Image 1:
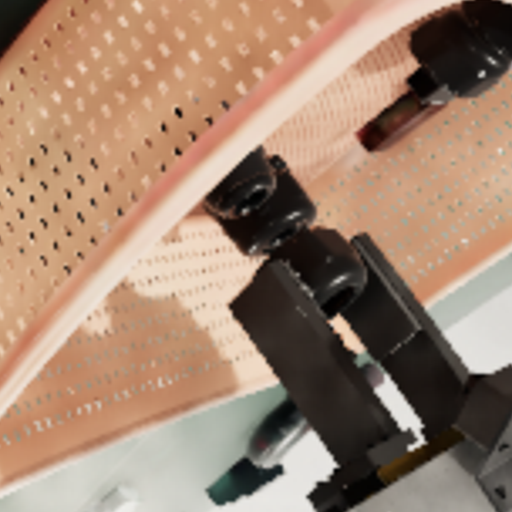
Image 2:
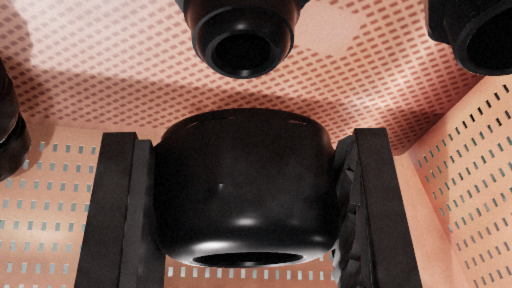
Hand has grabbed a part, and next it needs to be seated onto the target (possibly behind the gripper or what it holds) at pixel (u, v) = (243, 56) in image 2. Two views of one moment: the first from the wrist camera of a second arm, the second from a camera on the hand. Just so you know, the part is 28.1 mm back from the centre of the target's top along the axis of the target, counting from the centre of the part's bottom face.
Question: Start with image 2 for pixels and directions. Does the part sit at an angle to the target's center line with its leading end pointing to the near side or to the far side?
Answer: Near side

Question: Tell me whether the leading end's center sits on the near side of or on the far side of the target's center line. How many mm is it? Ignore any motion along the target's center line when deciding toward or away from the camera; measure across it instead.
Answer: 3.5 mm to the near side
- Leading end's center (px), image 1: (288, 260)
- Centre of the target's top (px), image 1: (251, 201)
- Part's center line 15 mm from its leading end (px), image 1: (314, 285)
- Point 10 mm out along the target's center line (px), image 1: (266, 220)
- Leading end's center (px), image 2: (245, 142)
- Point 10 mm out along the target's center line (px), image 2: (244, 86)
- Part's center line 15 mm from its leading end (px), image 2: (247, 206)
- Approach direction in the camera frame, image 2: [-0.04, -0.87, 0.49]
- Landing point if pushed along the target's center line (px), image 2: (242, 47)
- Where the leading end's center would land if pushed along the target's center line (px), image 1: (247, 206)
